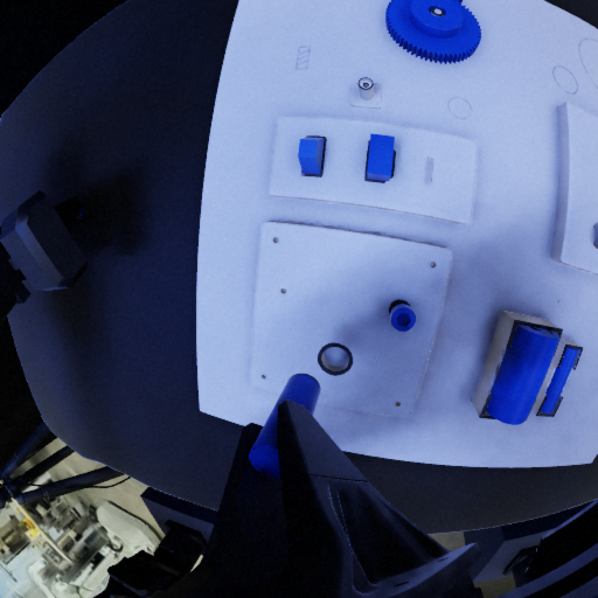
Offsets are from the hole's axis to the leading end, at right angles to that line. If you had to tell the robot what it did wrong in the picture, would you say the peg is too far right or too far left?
I'd say it's too far left.
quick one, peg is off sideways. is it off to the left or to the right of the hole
to the left
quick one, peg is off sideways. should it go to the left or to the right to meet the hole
to the right
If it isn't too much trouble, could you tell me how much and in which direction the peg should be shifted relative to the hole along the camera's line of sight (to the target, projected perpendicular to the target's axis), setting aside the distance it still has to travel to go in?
3.4 mm away from the camera
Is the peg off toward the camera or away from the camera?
toward the camera
